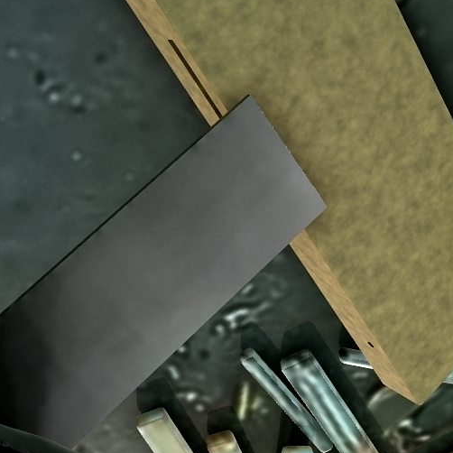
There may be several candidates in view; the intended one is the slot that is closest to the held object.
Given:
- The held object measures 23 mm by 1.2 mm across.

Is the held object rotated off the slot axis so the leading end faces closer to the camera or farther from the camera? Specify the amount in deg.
Closer, 2°
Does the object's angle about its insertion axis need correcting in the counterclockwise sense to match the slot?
No.
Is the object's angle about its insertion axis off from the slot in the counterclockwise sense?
Yes.
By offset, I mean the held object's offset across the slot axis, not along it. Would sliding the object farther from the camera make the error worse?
No
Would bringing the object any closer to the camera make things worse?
Yes
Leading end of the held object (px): [288, 152]
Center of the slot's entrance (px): [207, 96]
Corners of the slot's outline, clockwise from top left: [167, 39], [172, 39], [244, 150], [239, 148]
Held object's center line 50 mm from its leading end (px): [44, 376]
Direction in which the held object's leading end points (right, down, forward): [0.73, -0.66, 0.18]
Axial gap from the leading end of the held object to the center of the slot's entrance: 1 mm
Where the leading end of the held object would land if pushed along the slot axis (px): [292, 148]
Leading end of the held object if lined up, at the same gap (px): [203, 99]
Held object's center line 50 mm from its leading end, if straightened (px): [45, 377]
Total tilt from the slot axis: 2°
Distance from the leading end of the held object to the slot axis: 21 mm
